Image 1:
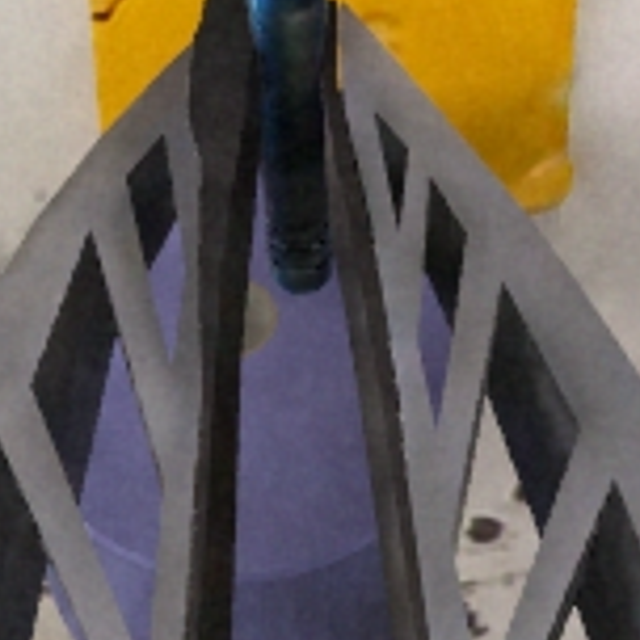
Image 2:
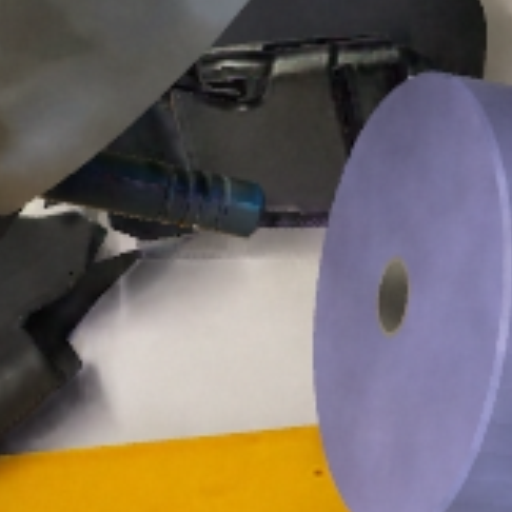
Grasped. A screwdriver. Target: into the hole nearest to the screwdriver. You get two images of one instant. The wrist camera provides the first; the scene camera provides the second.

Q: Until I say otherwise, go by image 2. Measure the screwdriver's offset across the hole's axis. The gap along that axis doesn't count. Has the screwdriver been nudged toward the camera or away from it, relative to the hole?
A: Away from it
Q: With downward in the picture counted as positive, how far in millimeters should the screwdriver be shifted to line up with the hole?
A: +7 mm
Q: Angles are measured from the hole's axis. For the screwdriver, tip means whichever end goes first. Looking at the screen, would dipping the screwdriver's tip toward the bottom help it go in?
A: No
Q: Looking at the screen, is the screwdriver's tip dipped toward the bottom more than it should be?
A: Yes
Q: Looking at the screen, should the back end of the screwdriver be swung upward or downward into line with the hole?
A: downward
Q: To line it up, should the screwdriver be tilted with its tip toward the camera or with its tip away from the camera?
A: Tilt it 3° with its tip toward the camera.
